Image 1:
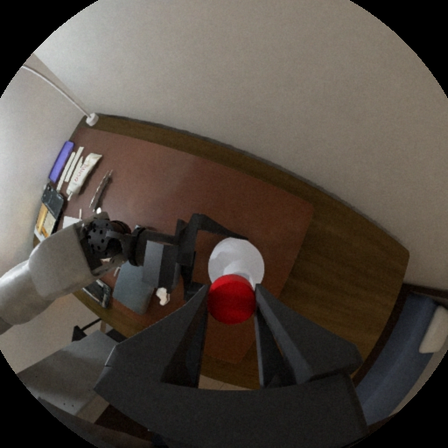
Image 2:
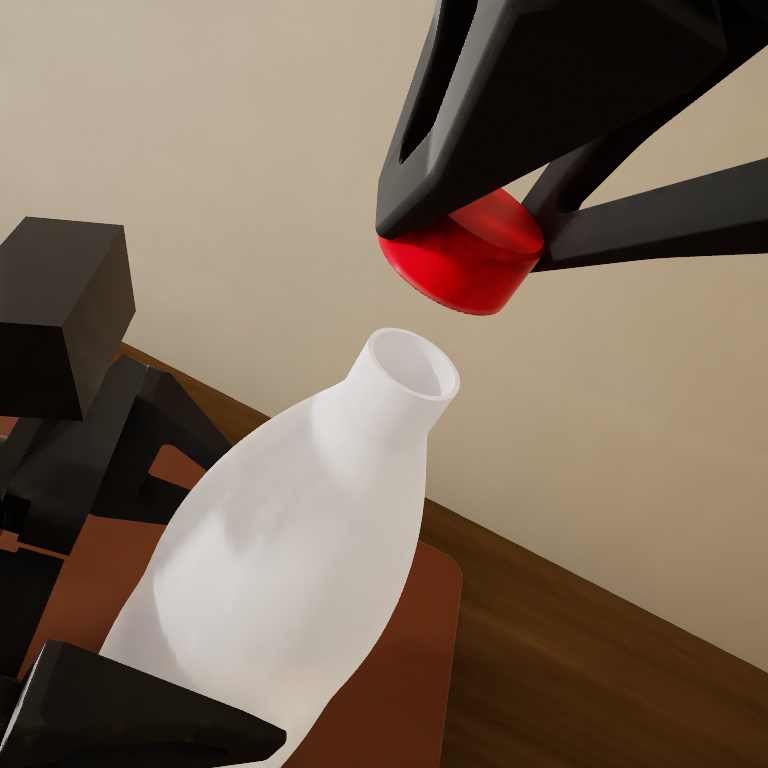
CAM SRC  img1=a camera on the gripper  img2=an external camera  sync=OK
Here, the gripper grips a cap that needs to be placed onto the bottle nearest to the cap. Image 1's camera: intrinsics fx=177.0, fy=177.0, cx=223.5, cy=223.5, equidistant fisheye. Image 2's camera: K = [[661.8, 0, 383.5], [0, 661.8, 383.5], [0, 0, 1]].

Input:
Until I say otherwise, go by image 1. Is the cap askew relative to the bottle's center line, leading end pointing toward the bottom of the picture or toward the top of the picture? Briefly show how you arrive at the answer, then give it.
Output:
Leading end at (231, 295)
10 mm back along its center line: (231, 300)
If it were straight, that would be at (231, 299)
The difference has a component of 1.0 px toward the bottom of the picture
At about 1.45 px/mm, that's 1.0 / 1.45 = 0.7 mm
Its back end leans asin(0.7 / 10) = 4° that way, so its leading end points toward the top of the picture
Answer: Up

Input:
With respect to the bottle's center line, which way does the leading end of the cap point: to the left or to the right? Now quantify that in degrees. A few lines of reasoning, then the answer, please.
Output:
Leading end at (231, 295)
10 mm back along its center line: (231, 300)
If it were straight, that would be at (231, 299)
The difference has a component of 0.1 px to the right
At about 1.58 px/mm, that's 0.1 / 1.58 = 0.1 mm
Its back end leans asin(0.1 / 10) = 1° that way, so its leading end points to the left
Answer: Left, 1°

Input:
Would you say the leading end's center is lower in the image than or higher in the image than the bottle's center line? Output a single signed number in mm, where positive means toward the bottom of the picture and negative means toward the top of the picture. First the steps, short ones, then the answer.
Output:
Leading end at (231, 295), bottle at (240, 285)
Gap along the axis ≈ 26.5 mm
Pushed straight on, it lands at (231, 285)
Its miss has a component of 0.3 px toward the bottom of the picture
Scale that way ≈ 1.14 px/mm
Offset = 0.3 / 1.14 = 0.3 mm
Answer: 0.3

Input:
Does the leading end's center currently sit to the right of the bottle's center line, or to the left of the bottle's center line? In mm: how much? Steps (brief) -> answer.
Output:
Leading end at (231, 295), bottle at (240, 285)
Gap along the axis ≈ 26.5 mm
Pushed straight on, it lands at (231, 285)
Its miss has a component of 8.9 px to the left
Scale that way ≈ 1.2 px/mm
Offset = 8.9 / 1.2 = 7.4 mm
Answer: Left, 7.4 mm
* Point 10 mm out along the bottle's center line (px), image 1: (240, 288)
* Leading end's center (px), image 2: (442, 264)
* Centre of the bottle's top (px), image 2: (415, 362)
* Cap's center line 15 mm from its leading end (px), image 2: (481, 206)
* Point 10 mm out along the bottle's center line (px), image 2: (435, 330)
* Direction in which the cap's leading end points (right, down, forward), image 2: [-0.45, 0.65, 0.61]
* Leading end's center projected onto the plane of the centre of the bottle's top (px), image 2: (387, 356)

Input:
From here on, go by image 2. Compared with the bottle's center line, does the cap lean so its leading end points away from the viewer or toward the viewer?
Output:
Away
